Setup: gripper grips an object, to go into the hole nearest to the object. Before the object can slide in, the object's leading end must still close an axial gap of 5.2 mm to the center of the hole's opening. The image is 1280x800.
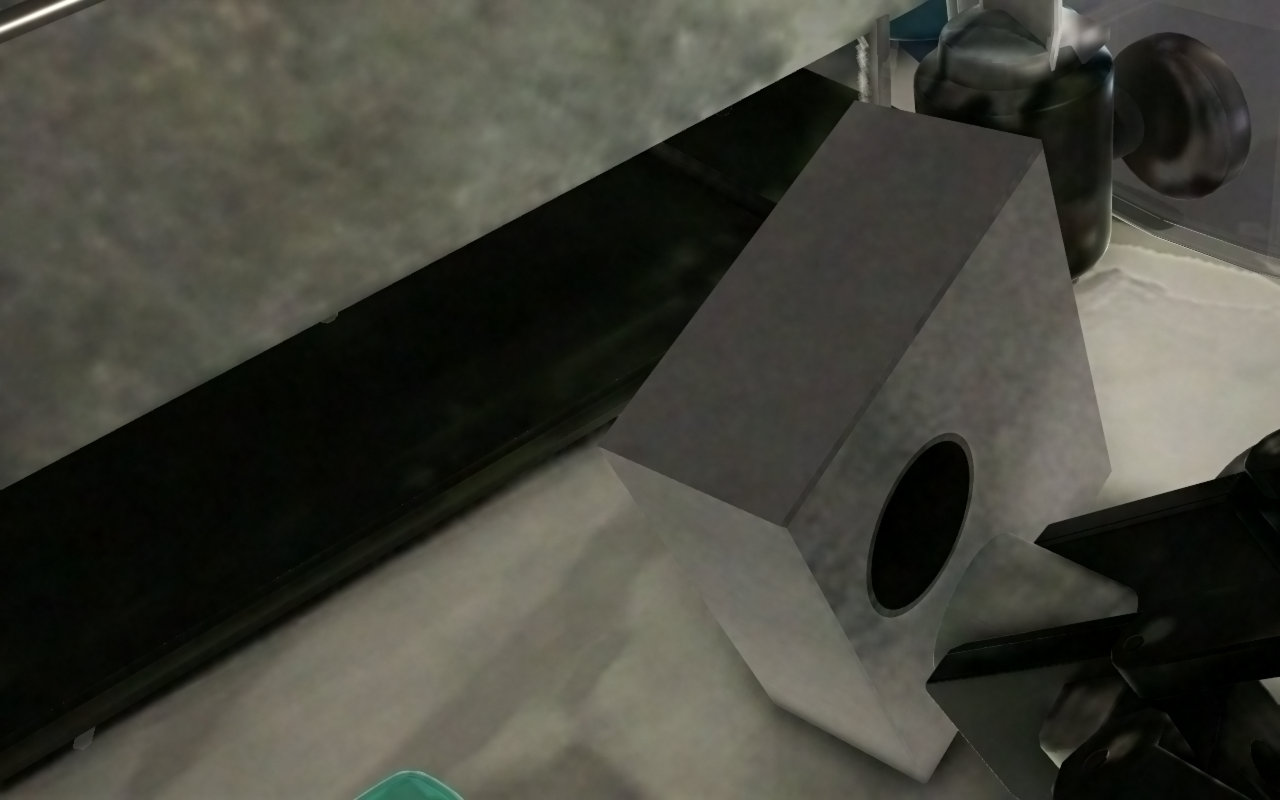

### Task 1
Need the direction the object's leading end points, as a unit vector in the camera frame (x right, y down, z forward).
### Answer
[-0.76, -0.35, 0.54]
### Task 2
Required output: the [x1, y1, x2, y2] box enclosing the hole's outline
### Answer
[871, 441, 969, 609]
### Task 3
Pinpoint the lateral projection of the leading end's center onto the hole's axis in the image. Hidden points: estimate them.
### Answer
[956, 539]
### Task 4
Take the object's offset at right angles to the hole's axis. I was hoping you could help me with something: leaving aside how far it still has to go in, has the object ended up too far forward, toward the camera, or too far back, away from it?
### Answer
back
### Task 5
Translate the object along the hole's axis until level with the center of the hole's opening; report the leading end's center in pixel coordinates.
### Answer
[942, 591]
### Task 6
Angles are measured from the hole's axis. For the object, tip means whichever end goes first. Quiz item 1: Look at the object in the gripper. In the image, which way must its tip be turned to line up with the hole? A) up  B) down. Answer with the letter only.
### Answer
B
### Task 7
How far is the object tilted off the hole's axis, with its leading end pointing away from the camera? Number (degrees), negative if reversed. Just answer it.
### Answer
-4
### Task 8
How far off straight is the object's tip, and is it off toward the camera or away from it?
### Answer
4°, toward the camera
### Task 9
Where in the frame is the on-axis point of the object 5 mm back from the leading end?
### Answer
[1007, 621]
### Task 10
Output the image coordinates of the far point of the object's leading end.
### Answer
[998, 613]
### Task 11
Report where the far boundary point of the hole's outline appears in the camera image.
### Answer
[955, 541]
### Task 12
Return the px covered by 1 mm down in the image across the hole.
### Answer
7.4
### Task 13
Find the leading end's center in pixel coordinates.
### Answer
[975, 605]
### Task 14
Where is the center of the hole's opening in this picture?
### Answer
[922, 525]
